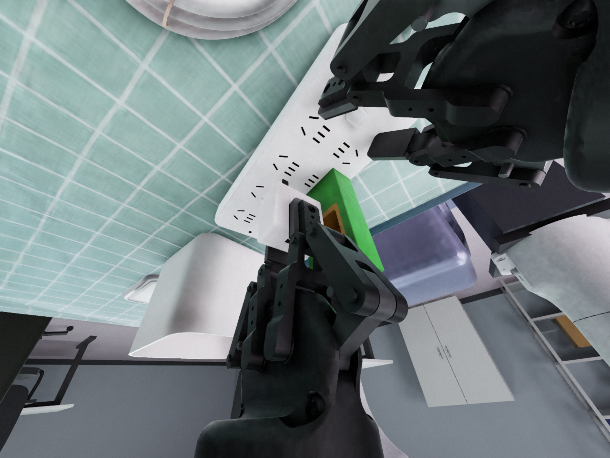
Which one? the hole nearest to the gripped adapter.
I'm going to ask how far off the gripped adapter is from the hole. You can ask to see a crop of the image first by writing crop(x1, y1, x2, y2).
crop(270, 170, 400, 300)
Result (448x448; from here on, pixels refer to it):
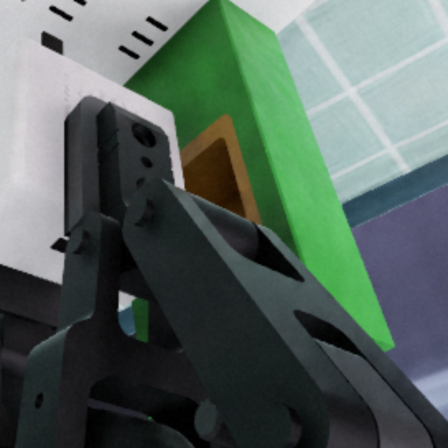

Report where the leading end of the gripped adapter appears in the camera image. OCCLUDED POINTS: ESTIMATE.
[152, 206]

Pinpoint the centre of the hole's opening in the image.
[200, 241]

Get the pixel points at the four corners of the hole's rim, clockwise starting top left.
[147, 196], [223, 133], [269, 299], [175, 357]

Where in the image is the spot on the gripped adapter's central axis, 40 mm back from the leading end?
[15, 148]

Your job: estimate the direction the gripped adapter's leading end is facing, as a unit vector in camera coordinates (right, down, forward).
[0.81, 0.34, 0.47]

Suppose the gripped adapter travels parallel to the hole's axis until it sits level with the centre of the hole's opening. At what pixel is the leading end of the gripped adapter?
[165, 212]

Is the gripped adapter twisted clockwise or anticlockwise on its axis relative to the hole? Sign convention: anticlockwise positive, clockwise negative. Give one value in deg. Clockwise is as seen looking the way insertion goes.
0

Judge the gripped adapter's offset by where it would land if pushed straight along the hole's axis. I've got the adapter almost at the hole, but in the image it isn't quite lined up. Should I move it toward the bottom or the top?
bottom

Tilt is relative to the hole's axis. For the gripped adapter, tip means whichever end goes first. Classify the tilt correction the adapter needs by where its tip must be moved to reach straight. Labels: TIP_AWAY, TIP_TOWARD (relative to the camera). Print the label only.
TIP_AWAY

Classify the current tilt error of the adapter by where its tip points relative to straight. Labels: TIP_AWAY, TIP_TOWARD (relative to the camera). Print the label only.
TIP_TOWARD

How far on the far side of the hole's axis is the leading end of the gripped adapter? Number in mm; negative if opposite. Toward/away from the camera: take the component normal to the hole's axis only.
17.8

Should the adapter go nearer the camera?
Yes
